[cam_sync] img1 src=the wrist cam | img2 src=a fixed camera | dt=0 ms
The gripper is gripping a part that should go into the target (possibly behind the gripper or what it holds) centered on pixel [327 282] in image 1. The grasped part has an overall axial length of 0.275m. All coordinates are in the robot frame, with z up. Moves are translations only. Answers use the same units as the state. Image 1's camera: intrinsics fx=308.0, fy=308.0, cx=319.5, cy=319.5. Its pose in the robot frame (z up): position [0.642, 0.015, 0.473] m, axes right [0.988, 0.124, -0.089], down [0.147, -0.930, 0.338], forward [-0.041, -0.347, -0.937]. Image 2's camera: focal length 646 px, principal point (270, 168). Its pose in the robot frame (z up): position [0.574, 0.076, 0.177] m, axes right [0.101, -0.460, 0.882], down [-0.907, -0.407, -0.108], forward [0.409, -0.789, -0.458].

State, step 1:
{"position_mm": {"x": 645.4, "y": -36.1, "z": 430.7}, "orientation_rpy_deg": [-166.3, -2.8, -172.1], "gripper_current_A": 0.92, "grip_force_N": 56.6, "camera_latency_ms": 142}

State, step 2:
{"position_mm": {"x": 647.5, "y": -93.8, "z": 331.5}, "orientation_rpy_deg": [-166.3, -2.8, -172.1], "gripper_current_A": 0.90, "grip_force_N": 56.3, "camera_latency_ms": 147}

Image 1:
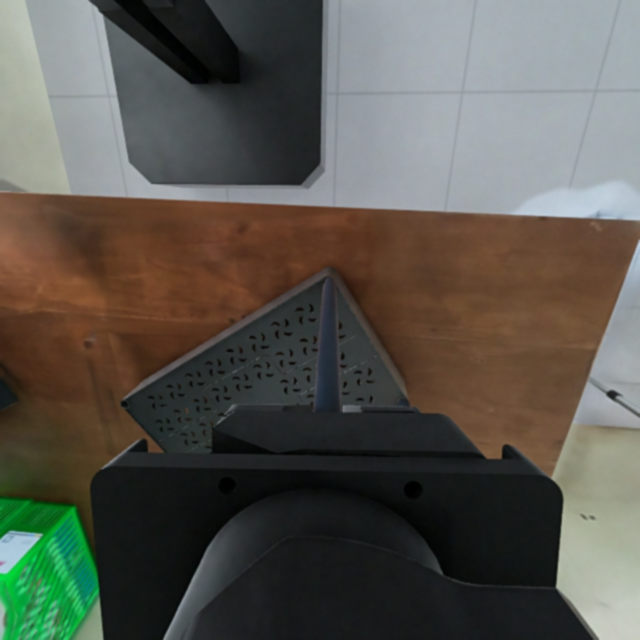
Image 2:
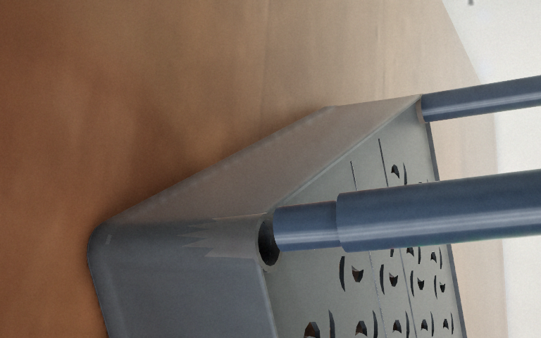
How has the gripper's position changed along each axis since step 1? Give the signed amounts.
{"x": 2.1, "y": -57.7, "z": -99.2}
